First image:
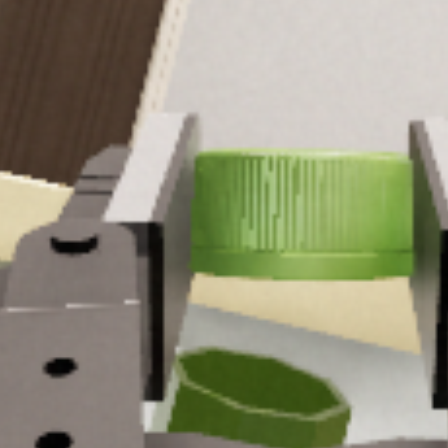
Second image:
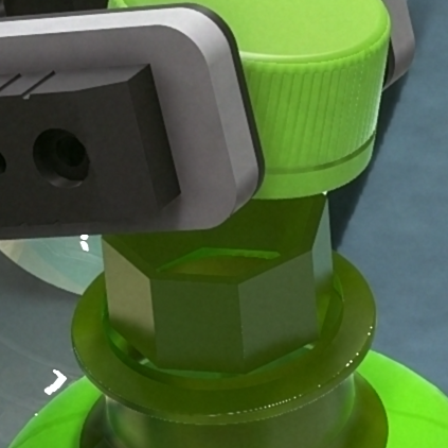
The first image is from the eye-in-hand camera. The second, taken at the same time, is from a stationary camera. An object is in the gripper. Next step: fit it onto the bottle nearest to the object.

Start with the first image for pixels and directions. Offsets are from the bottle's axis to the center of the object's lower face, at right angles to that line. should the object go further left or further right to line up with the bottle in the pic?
further left
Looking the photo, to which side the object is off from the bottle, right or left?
Right
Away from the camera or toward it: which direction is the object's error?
Away from the camera.
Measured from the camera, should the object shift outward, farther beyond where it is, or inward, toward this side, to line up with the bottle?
Inward
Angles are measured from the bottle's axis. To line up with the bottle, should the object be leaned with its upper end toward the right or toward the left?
Its upper end should be leaned toward the right.
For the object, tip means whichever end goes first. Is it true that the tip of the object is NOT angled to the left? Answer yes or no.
yes
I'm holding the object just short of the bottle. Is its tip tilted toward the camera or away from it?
Toward the camera.
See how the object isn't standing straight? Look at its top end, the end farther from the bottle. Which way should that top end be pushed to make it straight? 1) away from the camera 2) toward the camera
2
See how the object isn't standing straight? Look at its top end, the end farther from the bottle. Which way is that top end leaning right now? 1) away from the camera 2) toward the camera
1
